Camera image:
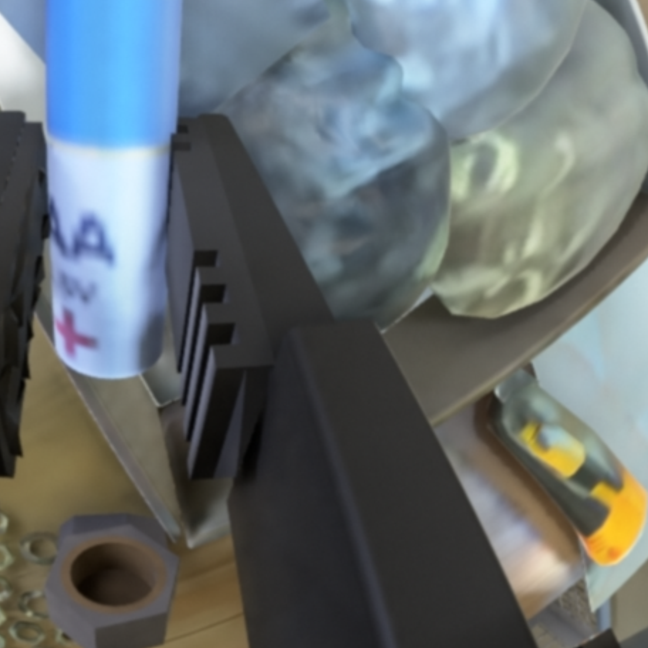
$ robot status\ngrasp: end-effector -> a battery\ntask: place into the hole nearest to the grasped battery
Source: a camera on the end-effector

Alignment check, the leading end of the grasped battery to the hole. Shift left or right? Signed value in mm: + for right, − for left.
+0.4

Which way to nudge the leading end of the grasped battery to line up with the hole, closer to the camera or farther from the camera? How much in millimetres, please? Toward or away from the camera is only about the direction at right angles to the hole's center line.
Farther, 2.3 mm

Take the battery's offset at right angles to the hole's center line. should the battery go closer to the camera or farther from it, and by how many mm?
farther from the camera, 2.3 mm

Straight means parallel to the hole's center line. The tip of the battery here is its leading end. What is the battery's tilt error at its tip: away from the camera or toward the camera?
The tip is off by 3° away from the camera.

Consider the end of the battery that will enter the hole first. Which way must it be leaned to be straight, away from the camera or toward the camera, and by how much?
Toward the camera, 3°

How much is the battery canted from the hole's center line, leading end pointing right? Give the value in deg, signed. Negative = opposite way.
0
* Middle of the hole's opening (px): (113, 573)
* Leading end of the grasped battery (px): (109, 350)
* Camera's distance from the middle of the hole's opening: 12.9 cm
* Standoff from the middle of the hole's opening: 63.0 mm
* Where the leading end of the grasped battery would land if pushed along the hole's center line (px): (111, 581)
